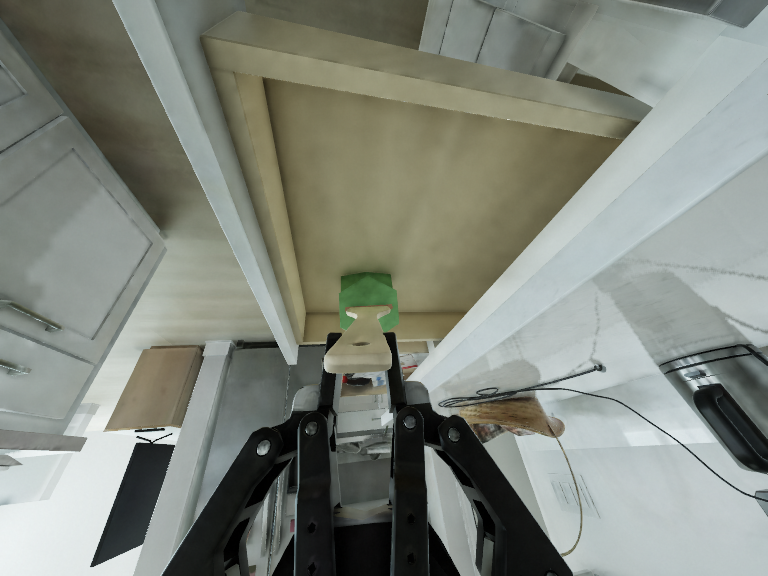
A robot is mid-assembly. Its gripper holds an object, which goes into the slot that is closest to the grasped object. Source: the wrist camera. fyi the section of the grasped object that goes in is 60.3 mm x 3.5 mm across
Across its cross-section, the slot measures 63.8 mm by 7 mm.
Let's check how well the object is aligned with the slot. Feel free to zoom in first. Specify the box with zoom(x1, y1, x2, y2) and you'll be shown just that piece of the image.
zoom(320, 220, 460, 360)
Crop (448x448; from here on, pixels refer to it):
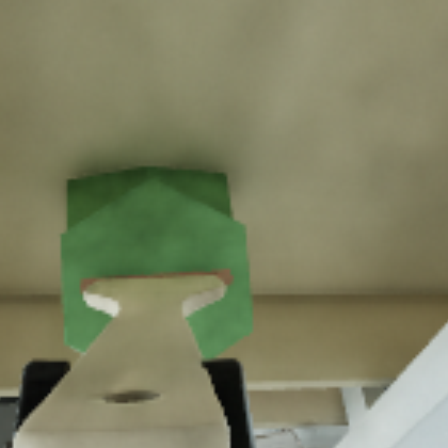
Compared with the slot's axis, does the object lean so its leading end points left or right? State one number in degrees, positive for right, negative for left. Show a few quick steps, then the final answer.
Leading end at [156, 280]
50 mm back along its center line: [155, 288]
If it were straight, that would be at [160, 264]
The difference has a component of 4.9 px left
At about 2.29 px/mm, that's 4.9 / 2.29 = 2.1 mm
Its rear end leans asin(2.1 / 50) = 2° that way, so its leading end points right
Answer: 2
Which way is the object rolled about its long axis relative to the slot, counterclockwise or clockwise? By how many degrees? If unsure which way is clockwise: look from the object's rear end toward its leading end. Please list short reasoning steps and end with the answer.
Across its leading end, its midline runs from [102, 282] to [211, 277]
Matched to the slot, that would run from [102, 283] to [211, 276]
So it's rolled about 1° clockwise
Answer: 1° clockwise
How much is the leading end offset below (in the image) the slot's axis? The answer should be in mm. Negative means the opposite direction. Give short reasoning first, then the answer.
Leading end at [156, 280], slot at [157, 282]
Gap along the axis ≈ 4.3 mm
Pushed straight in, it lands at [156, 281]
Its miss has a component of 0.6 px up in the image
Scale that way ≈ 1.96 px/mm
Offset = 0.6 / 1.96 = 0.3 mm
Answer: -0.3
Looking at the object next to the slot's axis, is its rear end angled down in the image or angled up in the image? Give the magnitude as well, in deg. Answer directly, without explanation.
12° down
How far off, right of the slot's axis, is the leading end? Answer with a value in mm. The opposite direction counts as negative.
-0.2
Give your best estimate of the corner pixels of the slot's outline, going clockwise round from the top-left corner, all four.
[93, 279], [219, 271], [220, 285], [93, 293]
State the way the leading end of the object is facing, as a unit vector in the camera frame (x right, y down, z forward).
[-0.05, 0.01, 1.00]
